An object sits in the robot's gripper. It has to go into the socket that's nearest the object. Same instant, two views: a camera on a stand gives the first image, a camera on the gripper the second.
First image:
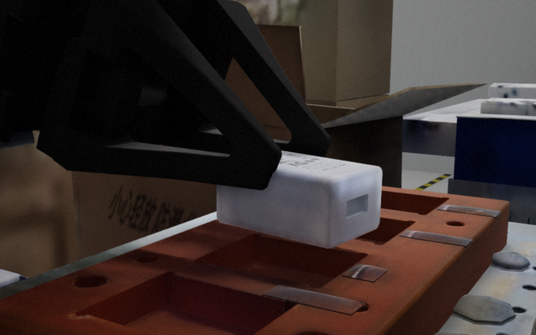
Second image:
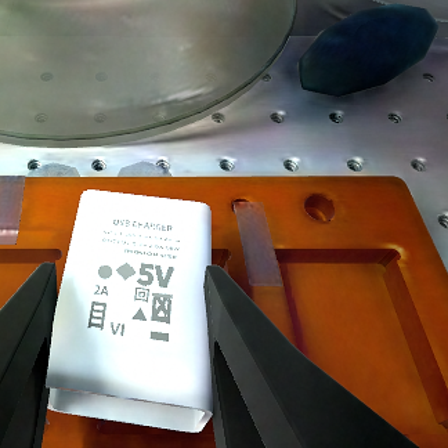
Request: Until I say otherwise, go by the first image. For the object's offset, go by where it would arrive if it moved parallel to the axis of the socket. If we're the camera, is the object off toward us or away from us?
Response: away from us
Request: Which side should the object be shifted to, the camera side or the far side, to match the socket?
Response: The camera side, 8.9 mm.
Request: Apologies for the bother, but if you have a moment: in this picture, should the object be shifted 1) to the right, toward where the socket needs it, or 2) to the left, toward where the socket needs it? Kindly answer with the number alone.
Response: 2
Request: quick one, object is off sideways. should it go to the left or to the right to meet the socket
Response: to the left
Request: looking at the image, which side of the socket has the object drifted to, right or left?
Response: right
